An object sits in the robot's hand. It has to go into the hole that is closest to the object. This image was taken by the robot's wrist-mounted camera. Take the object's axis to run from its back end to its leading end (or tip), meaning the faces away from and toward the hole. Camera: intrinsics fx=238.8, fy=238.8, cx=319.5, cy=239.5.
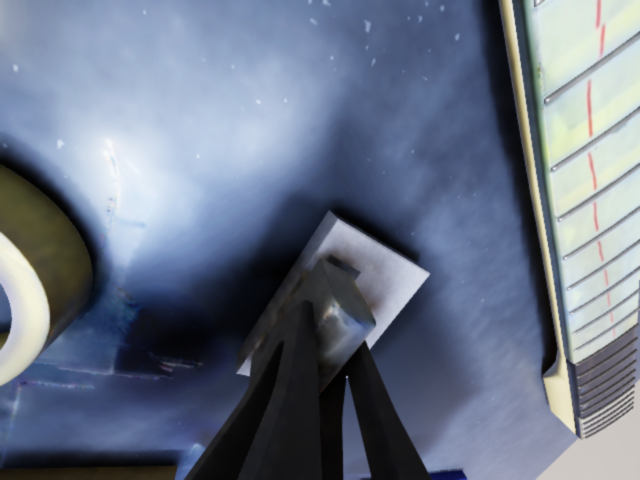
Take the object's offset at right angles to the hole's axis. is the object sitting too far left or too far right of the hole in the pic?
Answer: too far left

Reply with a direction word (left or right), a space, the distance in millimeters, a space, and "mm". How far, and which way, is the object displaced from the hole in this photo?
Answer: left 5 mm

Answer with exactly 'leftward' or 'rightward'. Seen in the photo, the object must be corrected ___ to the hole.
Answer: rightward

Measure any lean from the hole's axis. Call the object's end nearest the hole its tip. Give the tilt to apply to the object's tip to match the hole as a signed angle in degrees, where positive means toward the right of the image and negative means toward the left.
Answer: -4°

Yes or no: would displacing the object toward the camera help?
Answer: No
